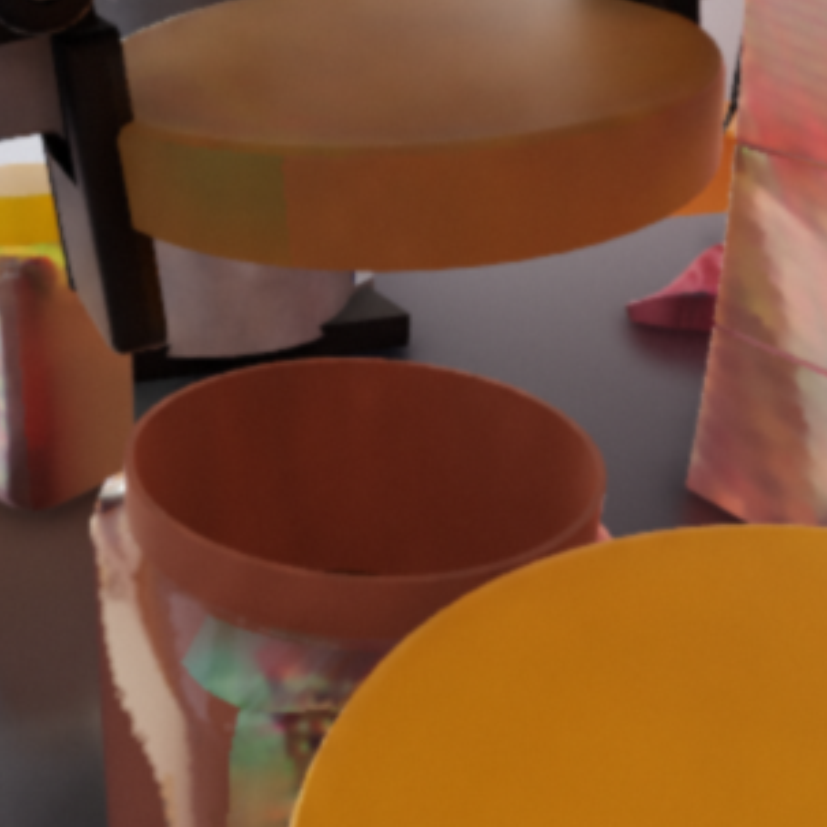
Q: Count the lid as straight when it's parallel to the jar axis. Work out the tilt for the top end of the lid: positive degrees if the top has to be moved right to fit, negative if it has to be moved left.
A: +4°

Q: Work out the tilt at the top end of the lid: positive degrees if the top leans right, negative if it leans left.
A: -4°

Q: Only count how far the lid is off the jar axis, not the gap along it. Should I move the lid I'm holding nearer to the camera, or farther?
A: I should move it farther.

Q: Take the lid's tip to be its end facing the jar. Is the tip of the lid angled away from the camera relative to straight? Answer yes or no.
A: yes

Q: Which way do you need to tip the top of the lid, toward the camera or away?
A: away

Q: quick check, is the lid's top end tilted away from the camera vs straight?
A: no

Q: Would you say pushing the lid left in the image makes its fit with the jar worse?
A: No

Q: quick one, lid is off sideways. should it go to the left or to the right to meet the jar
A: to the left
